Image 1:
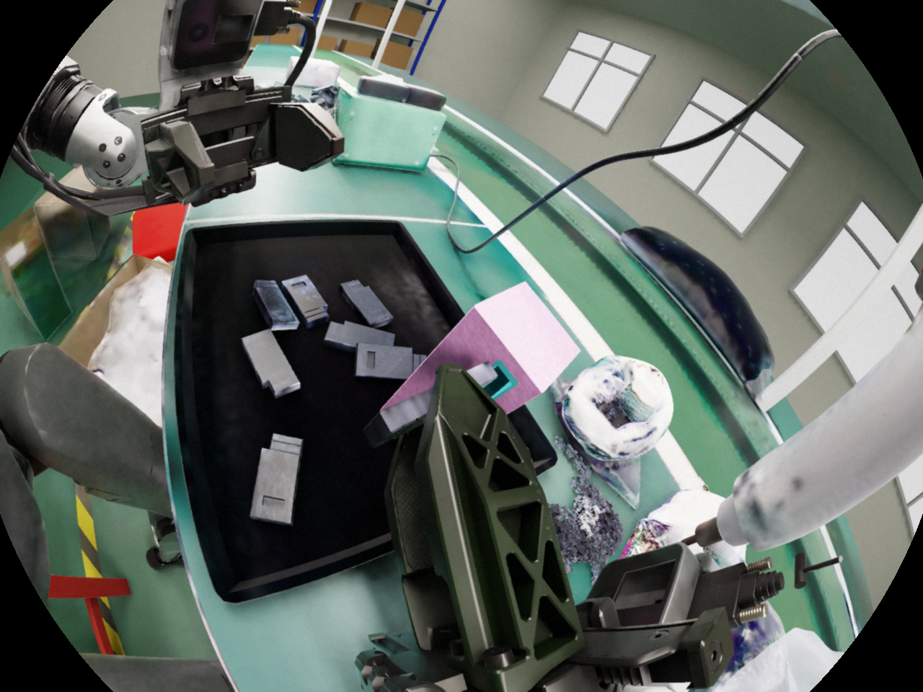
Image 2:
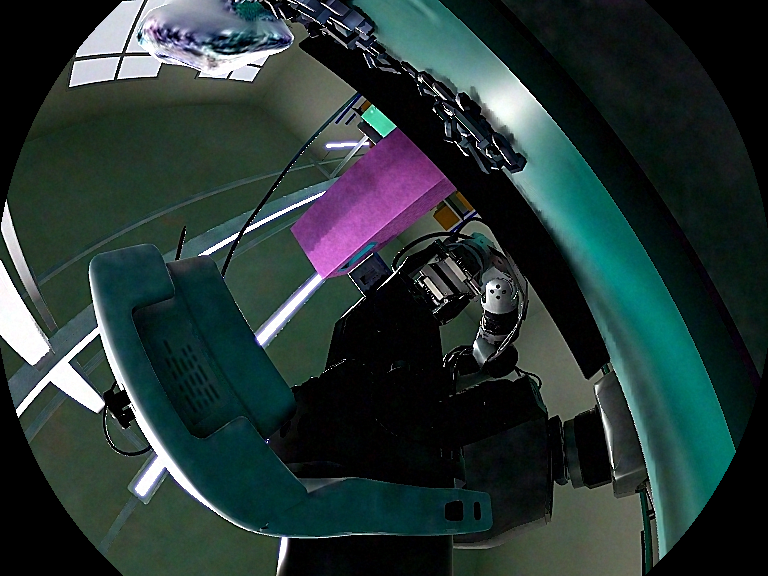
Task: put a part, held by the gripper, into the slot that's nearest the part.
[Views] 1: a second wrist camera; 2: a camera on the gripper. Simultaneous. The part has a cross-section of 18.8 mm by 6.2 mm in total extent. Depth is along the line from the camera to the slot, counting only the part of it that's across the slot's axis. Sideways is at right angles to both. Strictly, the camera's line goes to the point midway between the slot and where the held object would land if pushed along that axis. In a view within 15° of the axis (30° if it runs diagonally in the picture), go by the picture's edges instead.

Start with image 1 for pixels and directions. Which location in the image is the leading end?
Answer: [477, 381]
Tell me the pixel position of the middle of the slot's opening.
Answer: [486, 387]
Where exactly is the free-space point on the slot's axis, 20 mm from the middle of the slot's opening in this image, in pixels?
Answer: [449, 417]
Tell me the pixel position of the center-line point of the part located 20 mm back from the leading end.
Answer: [433, 403]
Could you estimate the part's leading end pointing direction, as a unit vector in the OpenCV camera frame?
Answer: [0.68, -0.27, 0.69]
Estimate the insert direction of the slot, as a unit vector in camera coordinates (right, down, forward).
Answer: [0.61, -0.37, 0.70]
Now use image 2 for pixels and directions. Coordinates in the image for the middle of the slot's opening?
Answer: [357, 257]
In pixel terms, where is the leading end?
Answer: [361, 262]
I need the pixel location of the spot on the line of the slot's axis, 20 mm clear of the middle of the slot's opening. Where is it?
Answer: [379, 288]
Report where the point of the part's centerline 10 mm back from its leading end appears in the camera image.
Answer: [373, 277]
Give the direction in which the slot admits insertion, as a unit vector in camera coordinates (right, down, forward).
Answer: [-0.57, -0.82, 0.08]
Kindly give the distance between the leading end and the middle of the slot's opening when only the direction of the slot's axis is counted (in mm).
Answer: 2.9
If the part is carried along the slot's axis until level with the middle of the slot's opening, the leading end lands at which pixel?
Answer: [358, 258]
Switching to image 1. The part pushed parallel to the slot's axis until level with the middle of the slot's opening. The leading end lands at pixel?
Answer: [482, 377]
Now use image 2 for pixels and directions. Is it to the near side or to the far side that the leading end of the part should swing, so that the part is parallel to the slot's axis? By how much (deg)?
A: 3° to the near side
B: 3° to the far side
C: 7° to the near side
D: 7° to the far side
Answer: D
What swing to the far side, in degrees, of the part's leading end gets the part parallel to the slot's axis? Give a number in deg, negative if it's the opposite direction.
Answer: +7
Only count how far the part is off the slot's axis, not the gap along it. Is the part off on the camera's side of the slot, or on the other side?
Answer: the other side
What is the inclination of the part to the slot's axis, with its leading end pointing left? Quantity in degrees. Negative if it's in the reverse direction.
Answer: +2
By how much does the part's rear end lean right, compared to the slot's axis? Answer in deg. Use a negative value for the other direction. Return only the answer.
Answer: +2
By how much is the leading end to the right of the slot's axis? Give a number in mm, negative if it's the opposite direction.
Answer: +0.2
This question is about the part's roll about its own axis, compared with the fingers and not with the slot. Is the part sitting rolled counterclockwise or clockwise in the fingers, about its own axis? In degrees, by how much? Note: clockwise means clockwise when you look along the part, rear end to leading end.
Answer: 5° clockwise
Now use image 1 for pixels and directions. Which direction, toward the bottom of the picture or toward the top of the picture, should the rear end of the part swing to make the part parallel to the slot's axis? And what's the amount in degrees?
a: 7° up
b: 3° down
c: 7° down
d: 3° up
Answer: c
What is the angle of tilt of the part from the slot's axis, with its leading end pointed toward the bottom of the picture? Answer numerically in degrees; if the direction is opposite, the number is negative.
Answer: +7
